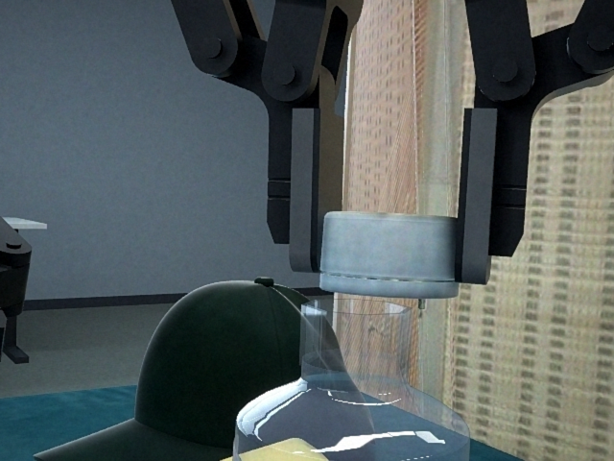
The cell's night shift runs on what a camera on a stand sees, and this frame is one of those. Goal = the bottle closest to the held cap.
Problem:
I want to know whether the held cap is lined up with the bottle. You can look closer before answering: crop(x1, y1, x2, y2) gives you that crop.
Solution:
crop(230, 140, 520, 430)
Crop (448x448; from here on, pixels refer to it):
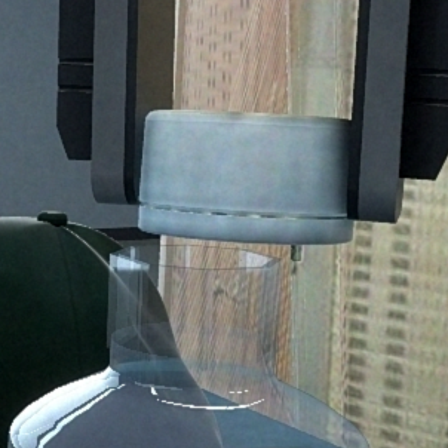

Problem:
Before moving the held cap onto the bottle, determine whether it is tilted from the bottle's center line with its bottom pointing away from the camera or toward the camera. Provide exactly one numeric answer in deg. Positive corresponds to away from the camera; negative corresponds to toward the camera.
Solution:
-2.8

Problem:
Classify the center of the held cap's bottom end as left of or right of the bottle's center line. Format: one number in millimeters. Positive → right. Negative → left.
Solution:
7.0

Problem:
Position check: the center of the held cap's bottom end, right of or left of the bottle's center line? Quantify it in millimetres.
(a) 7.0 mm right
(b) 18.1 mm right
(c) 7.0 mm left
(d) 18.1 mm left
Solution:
a

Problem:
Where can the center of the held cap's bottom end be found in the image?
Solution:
(244, 234)

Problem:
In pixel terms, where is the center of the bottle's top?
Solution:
(197, 256)

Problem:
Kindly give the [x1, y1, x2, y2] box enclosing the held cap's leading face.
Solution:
[138, 225, 352, 245]

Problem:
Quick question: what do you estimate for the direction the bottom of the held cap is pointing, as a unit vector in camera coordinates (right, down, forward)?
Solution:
[-0.05, 1.00, 0.00]

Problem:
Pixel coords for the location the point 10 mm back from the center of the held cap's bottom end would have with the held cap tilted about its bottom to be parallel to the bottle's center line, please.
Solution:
(247, 167)

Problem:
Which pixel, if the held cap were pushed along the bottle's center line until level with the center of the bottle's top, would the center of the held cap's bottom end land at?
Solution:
(243, 262)

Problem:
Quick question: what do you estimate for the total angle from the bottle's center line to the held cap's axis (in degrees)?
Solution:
2.8
